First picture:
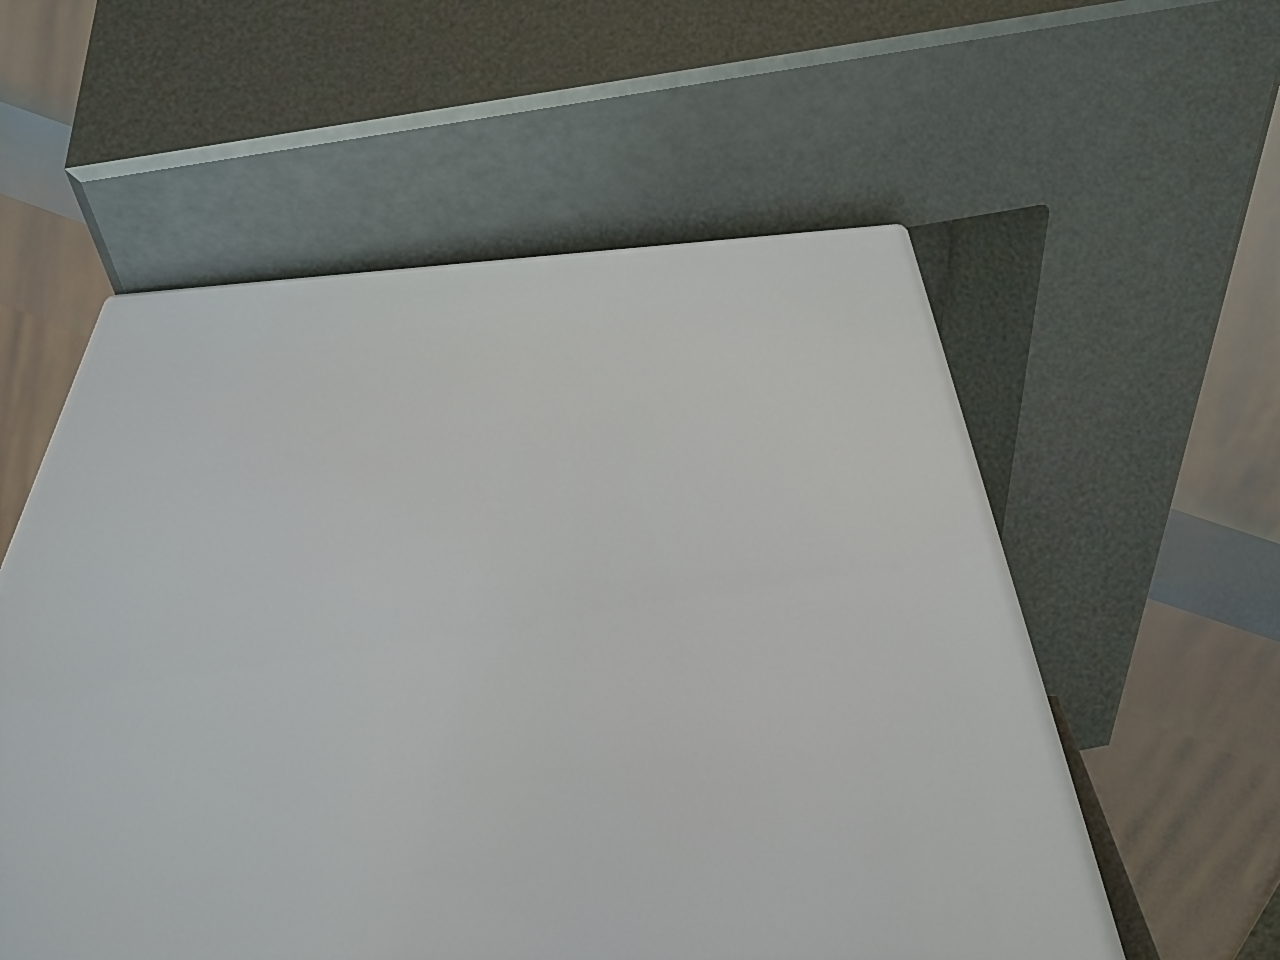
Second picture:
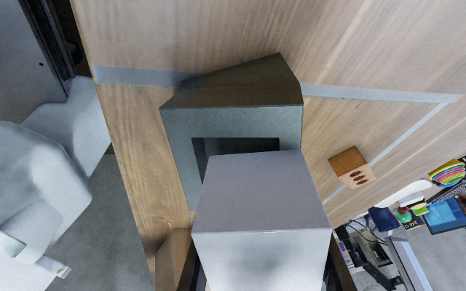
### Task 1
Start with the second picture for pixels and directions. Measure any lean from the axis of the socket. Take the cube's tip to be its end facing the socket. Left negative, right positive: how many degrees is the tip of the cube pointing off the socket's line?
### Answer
-8°
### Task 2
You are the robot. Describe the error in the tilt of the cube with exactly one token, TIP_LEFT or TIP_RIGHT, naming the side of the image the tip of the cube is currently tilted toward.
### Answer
TIP_LEFT
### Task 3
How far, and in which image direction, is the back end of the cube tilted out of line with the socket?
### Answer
8° to the right
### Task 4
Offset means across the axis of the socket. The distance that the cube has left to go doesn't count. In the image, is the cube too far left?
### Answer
No
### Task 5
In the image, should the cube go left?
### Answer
Yes
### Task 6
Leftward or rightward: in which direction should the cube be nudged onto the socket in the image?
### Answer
Leftward
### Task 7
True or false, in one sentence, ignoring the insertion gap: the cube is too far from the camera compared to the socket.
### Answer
True, it is too far from the camera.
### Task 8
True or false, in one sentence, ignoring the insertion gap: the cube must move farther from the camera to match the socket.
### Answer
False, it must not move farther from the camera.
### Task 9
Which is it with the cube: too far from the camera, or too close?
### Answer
Too far from the camera, 4.2 mm.
